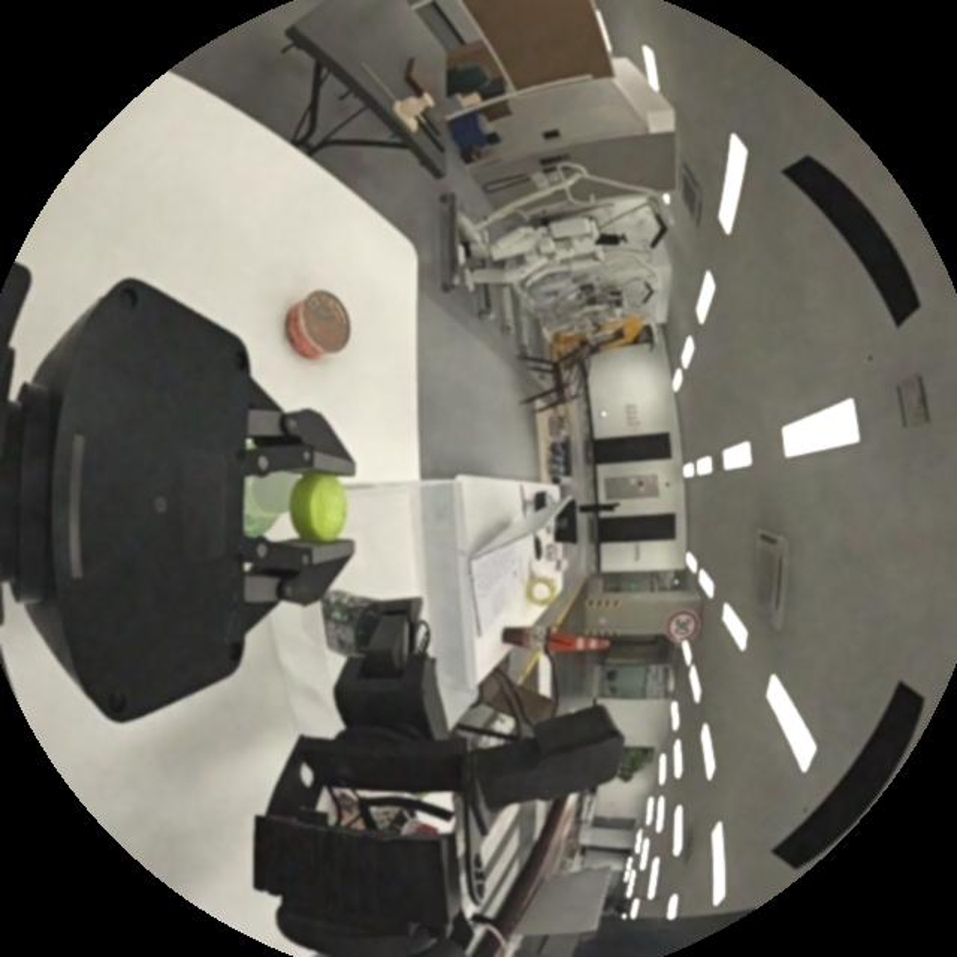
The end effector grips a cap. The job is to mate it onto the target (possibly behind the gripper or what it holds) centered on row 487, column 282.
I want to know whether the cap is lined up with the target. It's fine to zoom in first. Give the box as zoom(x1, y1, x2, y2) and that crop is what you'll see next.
zoom(230, 470, 400, 640)
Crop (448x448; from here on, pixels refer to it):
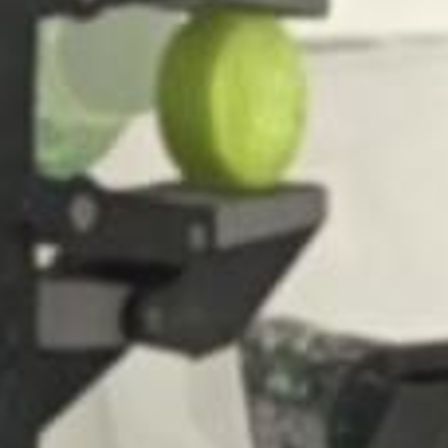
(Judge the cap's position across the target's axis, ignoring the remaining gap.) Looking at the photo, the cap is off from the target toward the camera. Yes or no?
Yes
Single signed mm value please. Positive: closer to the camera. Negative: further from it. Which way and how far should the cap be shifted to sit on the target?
-2.6
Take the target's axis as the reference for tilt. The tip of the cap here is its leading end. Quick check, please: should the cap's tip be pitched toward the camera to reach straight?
No
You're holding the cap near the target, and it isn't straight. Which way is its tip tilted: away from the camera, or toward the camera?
toward
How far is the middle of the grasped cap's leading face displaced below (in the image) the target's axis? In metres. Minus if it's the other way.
0.0102
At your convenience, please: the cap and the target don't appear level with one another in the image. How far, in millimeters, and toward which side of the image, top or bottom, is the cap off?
Toward the bottom, 10.2 mm
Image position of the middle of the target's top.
(136, 47)
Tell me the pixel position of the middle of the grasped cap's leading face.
(211, 99)
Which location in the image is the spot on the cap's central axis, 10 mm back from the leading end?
(258, 99)
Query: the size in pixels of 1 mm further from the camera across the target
4.1
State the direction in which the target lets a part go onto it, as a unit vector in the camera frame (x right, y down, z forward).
[-0.91, 0.07, 0.41]
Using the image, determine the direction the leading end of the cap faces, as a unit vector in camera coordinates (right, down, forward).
[-0.98, 0.02, 0.19]
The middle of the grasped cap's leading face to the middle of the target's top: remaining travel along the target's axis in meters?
0.0267 m
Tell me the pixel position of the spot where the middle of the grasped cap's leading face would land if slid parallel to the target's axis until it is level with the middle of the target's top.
(128, 101)
